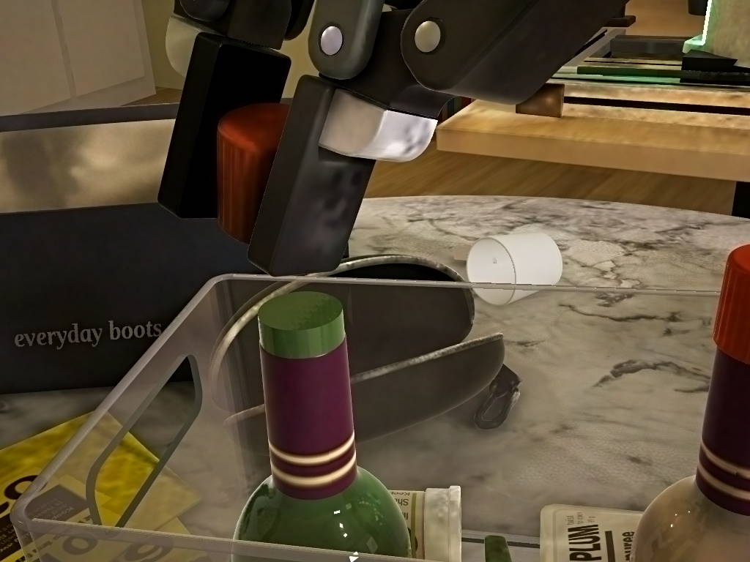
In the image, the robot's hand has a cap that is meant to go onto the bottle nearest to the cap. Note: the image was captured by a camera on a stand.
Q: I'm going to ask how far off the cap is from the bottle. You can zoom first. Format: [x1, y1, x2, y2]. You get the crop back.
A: [120, 50, 490, 420]
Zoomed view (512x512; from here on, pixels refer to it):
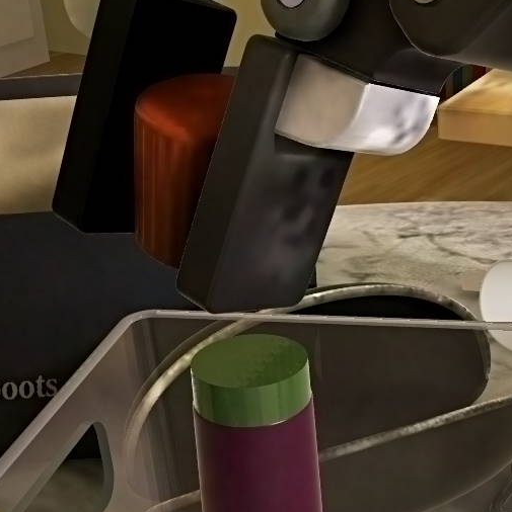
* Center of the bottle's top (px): [249, 359]
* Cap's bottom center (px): [213, 234]
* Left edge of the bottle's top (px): [189, 365]
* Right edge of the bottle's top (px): [308, 353]
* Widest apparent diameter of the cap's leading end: 156 px
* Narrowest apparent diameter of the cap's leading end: 79 px
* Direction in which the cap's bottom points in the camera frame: [-0.10, 0.82, 0.56]
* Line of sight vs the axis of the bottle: 63°
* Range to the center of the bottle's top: 19.5 cm
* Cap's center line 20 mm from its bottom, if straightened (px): [200, 106]
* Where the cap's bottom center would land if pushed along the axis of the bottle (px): [229, 392]
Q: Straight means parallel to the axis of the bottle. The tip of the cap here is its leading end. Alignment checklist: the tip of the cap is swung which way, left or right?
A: left
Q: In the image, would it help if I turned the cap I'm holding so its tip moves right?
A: Yes
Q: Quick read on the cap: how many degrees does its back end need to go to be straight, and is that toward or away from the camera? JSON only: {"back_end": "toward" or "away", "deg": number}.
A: {"back_end": "away", "deg": 10}
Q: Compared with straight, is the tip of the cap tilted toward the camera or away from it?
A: The tip is tilted 10° away from the camera.
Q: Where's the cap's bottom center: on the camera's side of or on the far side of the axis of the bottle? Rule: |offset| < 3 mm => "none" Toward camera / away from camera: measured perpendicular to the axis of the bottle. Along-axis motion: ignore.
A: Camera's side
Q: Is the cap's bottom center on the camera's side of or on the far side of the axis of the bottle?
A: Camera's side
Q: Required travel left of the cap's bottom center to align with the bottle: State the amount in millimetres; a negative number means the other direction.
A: -3.9
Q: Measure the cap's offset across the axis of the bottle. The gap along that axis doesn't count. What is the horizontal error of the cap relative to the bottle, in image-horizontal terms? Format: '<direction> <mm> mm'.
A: left 3.9 mm
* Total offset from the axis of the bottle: 11.9 mm
